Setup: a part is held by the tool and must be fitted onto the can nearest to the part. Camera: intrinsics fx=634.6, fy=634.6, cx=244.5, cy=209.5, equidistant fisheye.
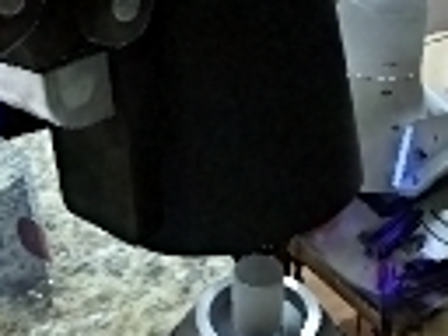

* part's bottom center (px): (242, 192)
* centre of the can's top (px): (258, 269)
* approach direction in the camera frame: [0.00, 0.80, 0.60]
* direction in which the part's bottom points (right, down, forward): [0.21, 0.88, 0.43]
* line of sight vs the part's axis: 66 deg
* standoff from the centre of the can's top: 19 mm
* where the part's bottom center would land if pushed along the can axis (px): (243, 260)
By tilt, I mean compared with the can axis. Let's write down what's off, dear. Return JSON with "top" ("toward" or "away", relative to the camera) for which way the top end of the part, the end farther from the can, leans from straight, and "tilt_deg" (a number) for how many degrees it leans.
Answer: {"top": "away", "tilt_deg": 10}
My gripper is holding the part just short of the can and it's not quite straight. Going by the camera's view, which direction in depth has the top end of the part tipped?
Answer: Away from the camera
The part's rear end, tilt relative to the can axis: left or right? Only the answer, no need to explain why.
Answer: left
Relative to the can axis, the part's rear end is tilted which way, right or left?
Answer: left
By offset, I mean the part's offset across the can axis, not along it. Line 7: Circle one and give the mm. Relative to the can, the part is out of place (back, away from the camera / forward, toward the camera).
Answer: Back, away from the camera, 3 mm
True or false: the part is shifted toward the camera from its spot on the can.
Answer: False
